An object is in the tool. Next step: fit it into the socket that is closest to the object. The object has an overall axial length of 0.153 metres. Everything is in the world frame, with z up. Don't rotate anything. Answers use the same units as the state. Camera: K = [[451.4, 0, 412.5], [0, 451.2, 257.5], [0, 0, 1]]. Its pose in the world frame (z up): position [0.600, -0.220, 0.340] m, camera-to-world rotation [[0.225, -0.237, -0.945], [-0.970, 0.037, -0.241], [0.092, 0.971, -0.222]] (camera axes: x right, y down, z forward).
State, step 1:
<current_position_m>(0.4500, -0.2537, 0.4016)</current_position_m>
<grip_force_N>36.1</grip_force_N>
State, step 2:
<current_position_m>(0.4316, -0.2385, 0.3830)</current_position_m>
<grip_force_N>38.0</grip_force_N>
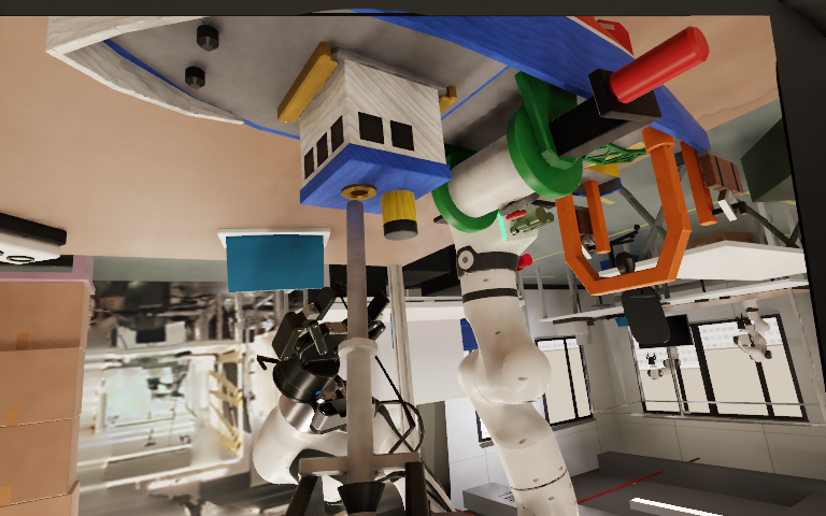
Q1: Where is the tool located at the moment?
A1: (0.4316, -0.2385, 0.3830)
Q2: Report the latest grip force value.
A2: 38.0 N
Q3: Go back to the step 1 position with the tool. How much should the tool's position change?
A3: (0.0184, -0.0152, 0.0186)
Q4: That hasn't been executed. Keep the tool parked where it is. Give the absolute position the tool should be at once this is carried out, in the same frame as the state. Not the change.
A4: (0.4316, -0.2385, 0.3830)
